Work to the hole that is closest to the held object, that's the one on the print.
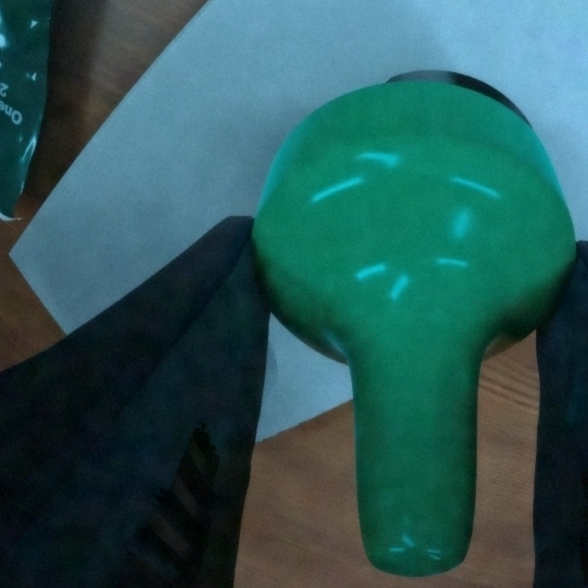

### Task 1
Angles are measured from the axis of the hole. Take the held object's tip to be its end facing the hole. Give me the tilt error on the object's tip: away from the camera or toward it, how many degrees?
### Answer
Toward the camera, 15°
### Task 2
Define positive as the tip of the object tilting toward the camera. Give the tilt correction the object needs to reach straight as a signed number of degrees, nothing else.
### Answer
-15
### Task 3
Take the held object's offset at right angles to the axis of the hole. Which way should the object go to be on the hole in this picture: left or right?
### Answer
right
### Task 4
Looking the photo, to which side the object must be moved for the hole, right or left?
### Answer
Right
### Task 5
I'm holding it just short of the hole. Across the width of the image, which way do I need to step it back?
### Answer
To the right.
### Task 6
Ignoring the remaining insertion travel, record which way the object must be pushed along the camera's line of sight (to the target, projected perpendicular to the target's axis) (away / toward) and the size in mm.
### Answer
Away, 2.6 mm
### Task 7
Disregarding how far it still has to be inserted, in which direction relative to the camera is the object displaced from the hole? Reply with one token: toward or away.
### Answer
toward
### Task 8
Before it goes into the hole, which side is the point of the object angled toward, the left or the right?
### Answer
It's angled toward the left.
